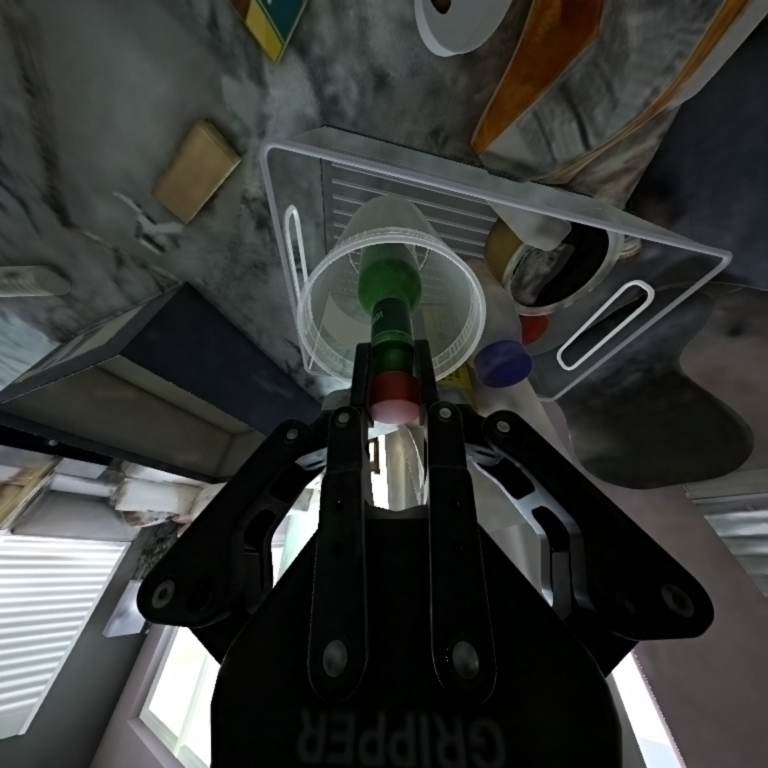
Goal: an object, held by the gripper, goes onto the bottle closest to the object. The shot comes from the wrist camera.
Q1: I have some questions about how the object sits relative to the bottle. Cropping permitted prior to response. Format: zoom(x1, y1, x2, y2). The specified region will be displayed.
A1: zoom(340, 320, 440, 420)
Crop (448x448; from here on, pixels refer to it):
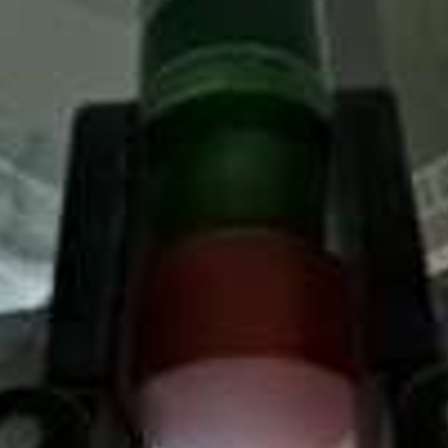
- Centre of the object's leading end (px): [241, 297]
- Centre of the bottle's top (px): [240, 279]
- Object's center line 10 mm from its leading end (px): [244, 378]
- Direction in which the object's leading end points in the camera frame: [0.00, -0.80, 0.60]
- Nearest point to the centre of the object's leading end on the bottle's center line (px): [241, 318]
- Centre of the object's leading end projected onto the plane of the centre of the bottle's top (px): [240, 257]

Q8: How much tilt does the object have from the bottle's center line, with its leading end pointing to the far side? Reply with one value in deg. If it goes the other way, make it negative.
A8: -2

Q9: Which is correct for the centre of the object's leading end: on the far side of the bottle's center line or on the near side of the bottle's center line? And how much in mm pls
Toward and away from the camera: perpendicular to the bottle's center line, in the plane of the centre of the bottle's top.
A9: 3.8 mm to the near side
